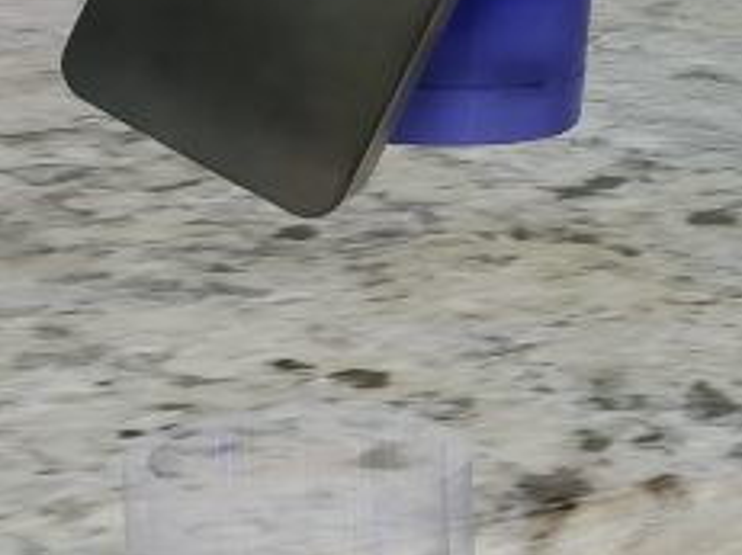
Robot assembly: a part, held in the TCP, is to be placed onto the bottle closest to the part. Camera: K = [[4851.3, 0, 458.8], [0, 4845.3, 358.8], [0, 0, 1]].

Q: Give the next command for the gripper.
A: Tilt the part's rear end 7 deg left, pivoting on its leading end. Move the part 6 mm left. Then guide it straight on.
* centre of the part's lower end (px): (360, 98)
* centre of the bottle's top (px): (296, 455)
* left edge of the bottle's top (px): (119, 462)
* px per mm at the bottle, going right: 13.9
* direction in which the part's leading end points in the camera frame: [-0.10, 0.96, 0.24]
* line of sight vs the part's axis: 79 deg
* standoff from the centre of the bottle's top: 26 mm
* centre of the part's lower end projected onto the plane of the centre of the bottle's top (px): (373, 453)
